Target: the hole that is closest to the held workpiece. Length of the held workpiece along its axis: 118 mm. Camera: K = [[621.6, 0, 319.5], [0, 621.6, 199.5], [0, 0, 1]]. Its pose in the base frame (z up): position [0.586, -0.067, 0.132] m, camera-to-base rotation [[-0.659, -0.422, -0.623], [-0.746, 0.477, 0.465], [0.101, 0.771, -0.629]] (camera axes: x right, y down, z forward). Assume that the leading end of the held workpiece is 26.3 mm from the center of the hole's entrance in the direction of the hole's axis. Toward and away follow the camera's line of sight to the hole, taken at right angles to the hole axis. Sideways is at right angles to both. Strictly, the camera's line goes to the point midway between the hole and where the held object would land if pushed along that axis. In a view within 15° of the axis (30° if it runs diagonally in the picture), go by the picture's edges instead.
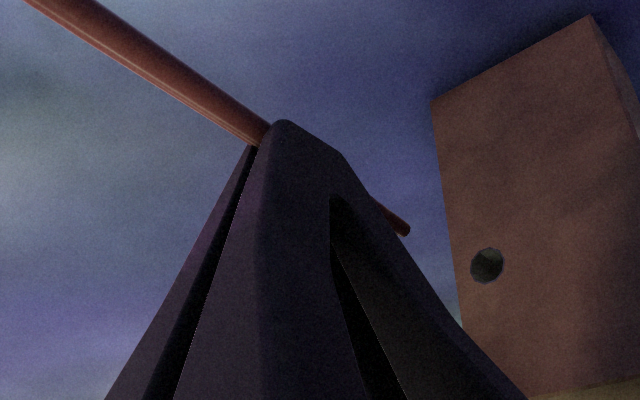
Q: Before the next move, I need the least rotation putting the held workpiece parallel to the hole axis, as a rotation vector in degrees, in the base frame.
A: [0, -3, -3]
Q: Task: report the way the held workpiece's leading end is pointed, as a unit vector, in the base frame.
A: [-1.00, -0.04, 0.05]
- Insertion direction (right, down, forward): [0.66, 0.42, 0.62]
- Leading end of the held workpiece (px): (404, 230)
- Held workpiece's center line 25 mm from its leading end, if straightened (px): (314, 169)
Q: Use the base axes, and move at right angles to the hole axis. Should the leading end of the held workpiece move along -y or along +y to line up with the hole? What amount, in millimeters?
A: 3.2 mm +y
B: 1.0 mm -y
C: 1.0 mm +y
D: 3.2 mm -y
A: D
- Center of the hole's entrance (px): (487, 265)
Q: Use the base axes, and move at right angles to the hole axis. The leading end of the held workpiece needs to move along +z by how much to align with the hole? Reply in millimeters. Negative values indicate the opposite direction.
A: -1.9
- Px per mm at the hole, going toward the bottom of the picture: 4.8
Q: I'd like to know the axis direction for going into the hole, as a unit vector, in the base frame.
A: [-1.00, 0.00, 0.00]
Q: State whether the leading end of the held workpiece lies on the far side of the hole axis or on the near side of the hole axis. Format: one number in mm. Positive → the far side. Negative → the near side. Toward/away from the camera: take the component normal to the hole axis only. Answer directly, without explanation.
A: 0.1
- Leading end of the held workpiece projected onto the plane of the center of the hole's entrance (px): (476, 279)
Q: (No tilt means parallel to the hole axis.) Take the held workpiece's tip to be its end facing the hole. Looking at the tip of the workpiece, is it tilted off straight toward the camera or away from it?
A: Toward
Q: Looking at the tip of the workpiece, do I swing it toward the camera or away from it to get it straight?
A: Away
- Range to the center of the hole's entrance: 13.6 cm
